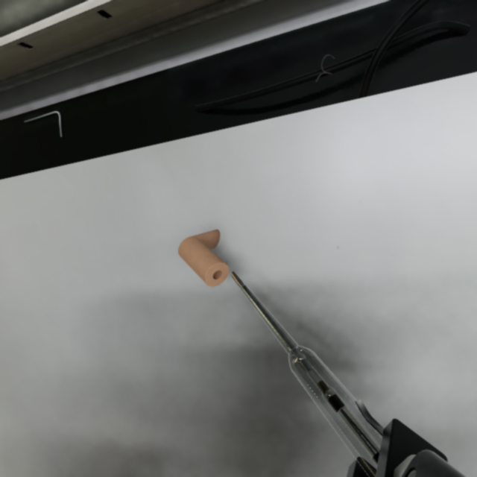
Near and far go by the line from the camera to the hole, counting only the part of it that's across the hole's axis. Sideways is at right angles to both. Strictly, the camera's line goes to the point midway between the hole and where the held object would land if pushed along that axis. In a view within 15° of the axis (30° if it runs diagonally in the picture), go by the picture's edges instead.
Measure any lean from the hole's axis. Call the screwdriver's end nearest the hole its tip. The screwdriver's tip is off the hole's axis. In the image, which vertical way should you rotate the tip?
Down

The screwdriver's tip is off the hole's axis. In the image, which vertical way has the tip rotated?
Up

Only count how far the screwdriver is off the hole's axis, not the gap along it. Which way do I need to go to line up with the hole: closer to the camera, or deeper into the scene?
Closer to the camera.

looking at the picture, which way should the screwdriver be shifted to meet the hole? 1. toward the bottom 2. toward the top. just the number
1

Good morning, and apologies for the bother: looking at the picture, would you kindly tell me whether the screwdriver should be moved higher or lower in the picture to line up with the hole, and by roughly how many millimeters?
Lower, by 6.8 mm

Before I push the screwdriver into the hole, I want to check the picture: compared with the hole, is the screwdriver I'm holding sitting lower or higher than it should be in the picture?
higher
